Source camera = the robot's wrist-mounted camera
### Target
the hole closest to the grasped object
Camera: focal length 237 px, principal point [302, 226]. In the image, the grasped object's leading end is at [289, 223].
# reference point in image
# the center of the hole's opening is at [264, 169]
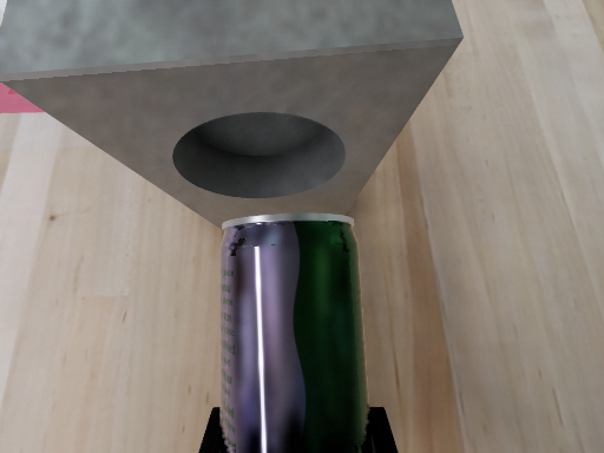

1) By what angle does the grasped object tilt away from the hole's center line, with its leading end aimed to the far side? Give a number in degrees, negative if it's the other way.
-7
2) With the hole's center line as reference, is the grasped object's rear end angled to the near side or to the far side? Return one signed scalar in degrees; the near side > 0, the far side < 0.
-7
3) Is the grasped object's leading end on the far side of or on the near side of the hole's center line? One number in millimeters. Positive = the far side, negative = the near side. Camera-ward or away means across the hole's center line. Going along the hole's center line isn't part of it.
15.3
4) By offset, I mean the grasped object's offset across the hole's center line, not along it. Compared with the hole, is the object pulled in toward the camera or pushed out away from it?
Pushed out
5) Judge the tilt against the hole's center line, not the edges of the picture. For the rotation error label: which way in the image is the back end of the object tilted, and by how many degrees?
Left, 3°
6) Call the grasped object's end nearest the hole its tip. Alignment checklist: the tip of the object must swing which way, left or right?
left
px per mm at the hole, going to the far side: 1.4
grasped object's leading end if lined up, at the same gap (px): [268, 214]
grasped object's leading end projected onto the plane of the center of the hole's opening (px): [285, 185]
